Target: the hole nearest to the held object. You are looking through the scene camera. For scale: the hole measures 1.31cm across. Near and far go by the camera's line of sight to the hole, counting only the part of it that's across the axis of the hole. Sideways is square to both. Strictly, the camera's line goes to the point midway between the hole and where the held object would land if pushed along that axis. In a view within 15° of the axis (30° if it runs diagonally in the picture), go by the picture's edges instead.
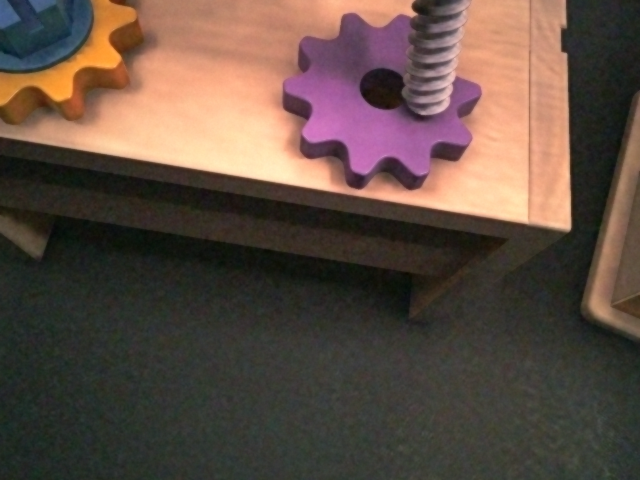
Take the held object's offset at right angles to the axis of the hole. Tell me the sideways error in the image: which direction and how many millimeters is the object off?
Right, 12 mm
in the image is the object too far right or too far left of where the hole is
too far right
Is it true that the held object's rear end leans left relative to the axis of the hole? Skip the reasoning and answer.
Yes
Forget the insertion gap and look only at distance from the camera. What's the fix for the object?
Move it away from the camera.
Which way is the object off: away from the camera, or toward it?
toward
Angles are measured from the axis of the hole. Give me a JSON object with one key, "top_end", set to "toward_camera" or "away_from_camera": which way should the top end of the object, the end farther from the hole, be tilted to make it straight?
{"top_end": "toward_camera"}
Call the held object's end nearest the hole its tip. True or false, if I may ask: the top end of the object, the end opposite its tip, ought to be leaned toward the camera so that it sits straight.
True
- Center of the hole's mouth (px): (384, 88)
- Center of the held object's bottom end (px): (427, 101)
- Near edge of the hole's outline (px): (376, 107)
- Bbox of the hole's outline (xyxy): [359, 68, 408, 109]
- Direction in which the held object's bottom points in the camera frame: [0.03, 0.57, 0.82]
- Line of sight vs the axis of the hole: 38°
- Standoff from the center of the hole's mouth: 0.2 cm
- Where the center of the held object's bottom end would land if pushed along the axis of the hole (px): (425, 107)
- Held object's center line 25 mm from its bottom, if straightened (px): (458, 34)
